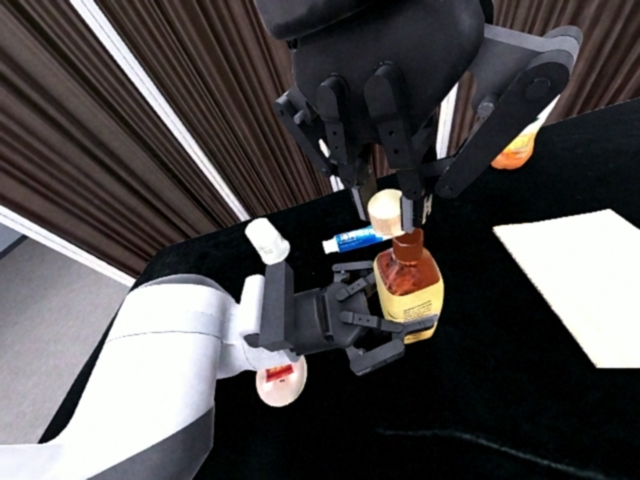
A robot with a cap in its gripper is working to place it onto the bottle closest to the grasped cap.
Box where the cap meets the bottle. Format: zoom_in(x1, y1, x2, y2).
zoom_in(350, 170, 450, 270)
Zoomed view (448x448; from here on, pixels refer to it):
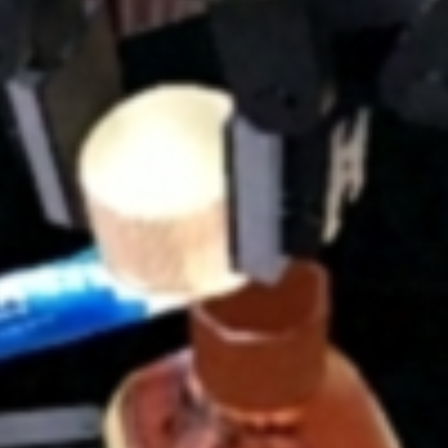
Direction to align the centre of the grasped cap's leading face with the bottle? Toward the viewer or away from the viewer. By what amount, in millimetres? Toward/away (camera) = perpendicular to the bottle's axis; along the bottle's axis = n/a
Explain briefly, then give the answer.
Leading end at x=184, y=237, bottle at x=257, y=290
Gap along the axis ≈ 3.8 mm
Pushed straight on, it lands at x=184, y=251
Its miss has a component of 41.6 px away from the viewer
Scale that way ≈ 3.98 px/mm
Offset = 41.6 / 3.98 = 10.5 mm
=> 10.5 mm toward
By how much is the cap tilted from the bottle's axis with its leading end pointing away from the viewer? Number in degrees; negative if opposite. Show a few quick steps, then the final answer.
Leading end at x=184, y=237
20 mm back along its center line: x=170, y=168
If it were straight, that would be at x=179, y=157
The difference has a component of 10.0 px toward the viewer
At about 3.87 px/mm, that's 10.0 / 3.87 = 2.6 mm
Its rear end leans asin(2.6 / 20) = 7° that way, so its leading end points away from the viewer
=> 7
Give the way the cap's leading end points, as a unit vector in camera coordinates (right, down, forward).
[0.38, 0.53, 0.76]
